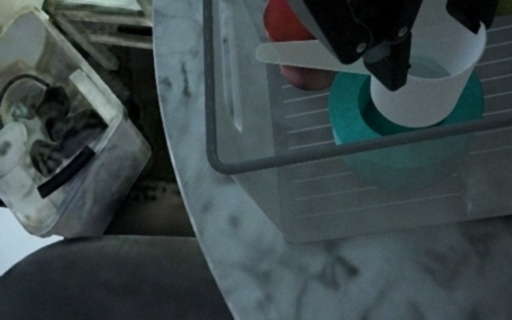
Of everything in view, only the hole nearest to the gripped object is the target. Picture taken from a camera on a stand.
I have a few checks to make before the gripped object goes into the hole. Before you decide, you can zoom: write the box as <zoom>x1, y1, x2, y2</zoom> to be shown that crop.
<zoom>270, 0, 500, 230</zoom>
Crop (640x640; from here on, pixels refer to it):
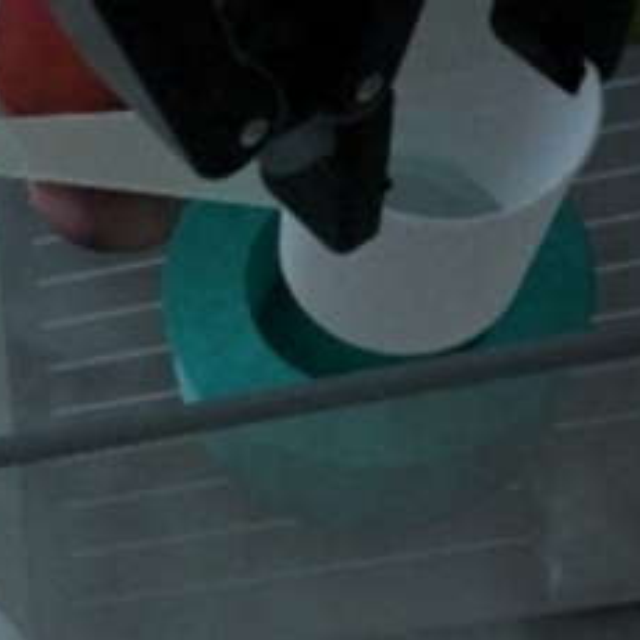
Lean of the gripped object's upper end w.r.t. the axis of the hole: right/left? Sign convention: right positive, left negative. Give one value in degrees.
6
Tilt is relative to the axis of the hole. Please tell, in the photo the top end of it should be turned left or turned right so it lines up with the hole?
left
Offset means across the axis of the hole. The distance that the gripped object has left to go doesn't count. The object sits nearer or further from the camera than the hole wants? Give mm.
Further, 3.9 mm.
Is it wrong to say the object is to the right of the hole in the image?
No
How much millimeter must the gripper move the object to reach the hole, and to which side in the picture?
4.7 mm to the left
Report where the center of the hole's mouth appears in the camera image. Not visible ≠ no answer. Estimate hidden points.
(371, 277)
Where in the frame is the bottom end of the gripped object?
(399, 251)
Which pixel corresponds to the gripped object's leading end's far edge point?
(405, 151)
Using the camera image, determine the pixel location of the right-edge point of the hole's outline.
(504, 281)
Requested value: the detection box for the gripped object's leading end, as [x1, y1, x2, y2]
[279, 151, 522, 356]
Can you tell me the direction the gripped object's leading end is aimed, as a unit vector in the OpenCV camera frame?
[0.14, 0.38, 0.92]
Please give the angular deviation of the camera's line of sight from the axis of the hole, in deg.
29
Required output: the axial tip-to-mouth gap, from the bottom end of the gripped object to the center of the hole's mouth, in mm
3.3
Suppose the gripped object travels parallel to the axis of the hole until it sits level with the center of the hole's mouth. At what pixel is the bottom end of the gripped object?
(398, 259)
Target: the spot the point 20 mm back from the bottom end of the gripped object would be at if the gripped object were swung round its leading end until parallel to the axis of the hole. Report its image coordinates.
(404, 193)
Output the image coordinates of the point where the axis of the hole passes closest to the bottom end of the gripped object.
(371, 268)
